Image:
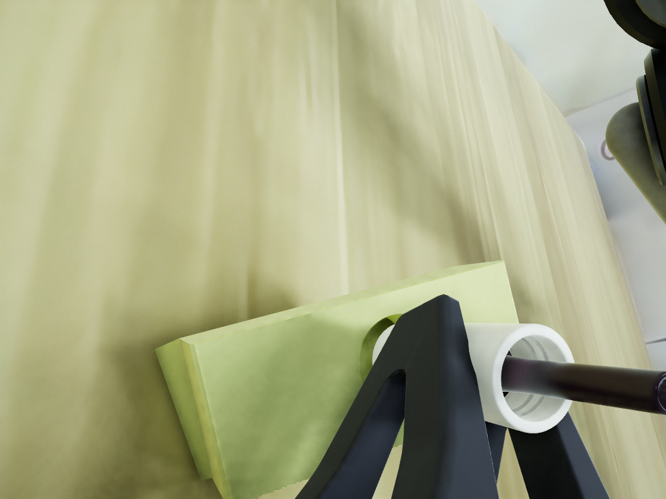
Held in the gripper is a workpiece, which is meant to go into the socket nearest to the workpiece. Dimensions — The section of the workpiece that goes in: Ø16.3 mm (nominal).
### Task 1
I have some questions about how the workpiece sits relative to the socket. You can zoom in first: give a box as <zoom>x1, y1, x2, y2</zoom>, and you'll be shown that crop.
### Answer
<zoom>290, 189, 600, 499</zoom>
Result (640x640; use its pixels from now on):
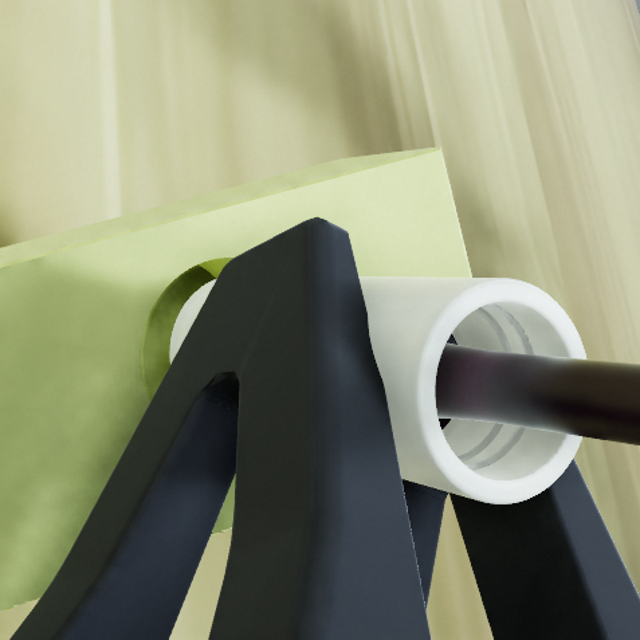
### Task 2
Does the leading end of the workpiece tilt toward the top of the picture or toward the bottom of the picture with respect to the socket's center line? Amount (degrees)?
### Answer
Down, 1°
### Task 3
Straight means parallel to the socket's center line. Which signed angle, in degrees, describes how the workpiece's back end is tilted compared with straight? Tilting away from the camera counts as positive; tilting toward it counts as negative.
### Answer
+5°
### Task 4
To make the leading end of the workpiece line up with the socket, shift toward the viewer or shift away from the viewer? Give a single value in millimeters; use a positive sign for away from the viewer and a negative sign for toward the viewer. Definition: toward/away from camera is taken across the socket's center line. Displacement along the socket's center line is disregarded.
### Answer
0.1
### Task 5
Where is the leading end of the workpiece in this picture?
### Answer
(235, 351)
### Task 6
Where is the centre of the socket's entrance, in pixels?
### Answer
(231, 354)
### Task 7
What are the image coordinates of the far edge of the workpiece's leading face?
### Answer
(298, 363)
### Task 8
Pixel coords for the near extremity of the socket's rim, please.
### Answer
(142, 337)
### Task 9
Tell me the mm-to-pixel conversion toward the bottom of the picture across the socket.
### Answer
9.6
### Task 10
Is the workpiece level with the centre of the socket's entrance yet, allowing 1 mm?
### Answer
Yes
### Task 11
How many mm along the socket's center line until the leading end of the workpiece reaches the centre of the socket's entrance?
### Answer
1.0 mm
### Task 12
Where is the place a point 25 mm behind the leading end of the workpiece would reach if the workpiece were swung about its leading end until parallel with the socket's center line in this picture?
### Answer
(358, 373)
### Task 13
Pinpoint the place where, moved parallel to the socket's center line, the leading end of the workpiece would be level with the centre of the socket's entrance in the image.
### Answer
(231, 350)
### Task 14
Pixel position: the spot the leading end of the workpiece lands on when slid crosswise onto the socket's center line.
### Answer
(235, 355)
